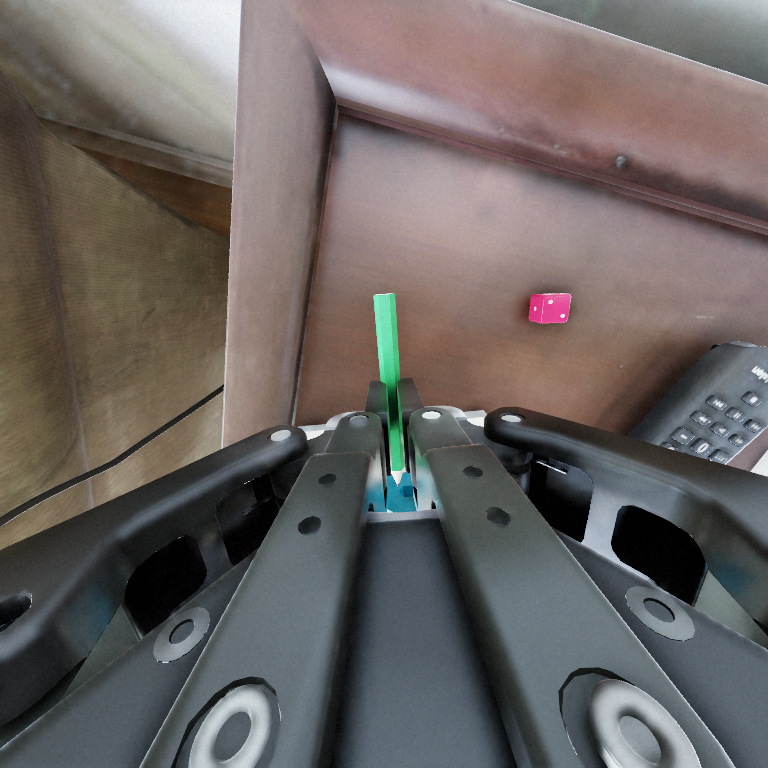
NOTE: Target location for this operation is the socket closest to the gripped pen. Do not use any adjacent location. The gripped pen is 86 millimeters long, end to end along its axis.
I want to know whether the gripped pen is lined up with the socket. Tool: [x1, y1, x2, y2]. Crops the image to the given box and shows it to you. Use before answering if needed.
[350, 440, 450, 540]
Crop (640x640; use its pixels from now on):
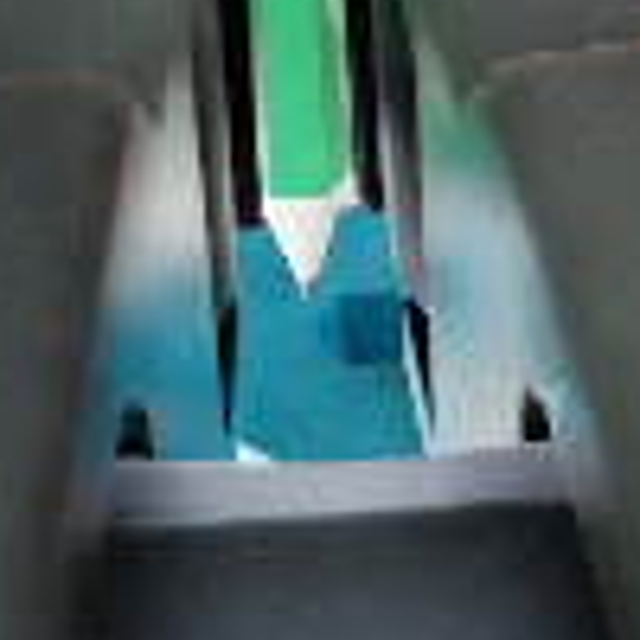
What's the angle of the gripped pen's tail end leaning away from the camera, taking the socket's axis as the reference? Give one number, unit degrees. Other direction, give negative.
0
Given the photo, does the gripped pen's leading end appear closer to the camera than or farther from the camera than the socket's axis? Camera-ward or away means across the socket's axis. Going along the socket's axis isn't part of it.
Closer
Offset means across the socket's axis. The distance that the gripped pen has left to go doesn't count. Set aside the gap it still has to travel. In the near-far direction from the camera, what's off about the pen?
It's too near the camera.
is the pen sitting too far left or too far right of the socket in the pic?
too far left
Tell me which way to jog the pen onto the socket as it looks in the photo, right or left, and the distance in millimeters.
Right, 4.3 millimeters
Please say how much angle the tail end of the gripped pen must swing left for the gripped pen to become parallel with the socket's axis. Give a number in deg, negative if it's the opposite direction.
0
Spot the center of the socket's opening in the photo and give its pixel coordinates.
(369, 327)
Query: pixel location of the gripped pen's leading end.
(308, 299)
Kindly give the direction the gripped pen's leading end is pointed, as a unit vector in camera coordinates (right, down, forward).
[0.08, 0.94, 0.33]
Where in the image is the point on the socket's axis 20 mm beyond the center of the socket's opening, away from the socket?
(354, 104)
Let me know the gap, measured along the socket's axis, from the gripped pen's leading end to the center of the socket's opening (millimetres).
7.1 mm
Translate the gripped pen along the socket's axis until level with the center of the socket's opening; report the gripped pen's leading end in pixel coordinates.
(314, 377)
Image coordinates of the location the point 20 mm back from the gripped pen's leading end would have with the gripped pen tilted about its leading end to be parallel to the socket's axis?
(290, 62)
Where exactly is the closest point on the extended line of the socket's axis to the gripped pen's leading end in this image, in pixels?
(364, 251)
